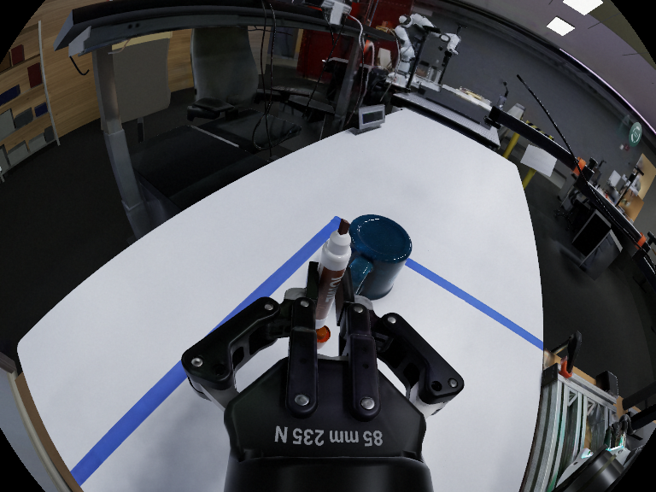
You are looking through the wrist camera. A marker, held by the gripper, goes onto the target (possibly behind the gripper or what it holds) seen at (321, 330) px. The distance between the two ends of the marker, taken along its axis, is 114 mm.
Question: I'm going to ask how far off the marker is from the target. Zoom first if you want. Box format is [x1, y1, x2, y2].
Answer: [280, 260, 380, 360]
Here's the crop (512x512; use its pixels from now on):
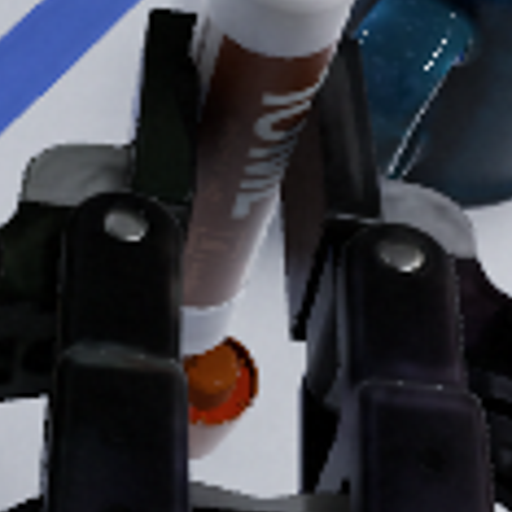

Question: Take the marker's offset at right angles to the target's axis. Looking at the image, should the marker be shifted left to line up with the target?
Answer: No

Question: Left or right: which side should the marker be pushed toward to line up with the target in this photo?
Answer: right

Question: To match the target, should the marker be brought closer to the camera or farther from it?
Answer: Closer

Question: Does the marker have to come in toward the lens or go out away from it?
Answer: in

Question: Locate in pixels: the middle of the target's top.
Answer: (210, 362)

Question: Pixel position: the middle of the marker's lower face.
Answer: (180, 308)

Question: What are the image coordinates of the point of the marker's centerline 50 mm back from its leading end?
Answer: (231, 144)

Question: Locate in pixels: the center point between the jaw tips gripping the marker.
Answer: (242, 79)

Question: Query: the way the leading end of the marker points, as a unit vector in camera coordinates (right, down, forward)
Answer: [-0.18, 0.68, 0.71]

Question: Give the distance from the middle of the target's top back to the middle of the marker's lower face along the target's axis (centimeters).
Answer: 0.44 cm

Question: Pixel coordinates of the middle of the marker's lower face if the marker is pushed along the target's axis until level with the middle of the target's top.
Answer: (176, 320)

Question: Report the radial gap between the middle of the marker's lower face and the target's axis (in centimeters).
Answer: 0.96 cm
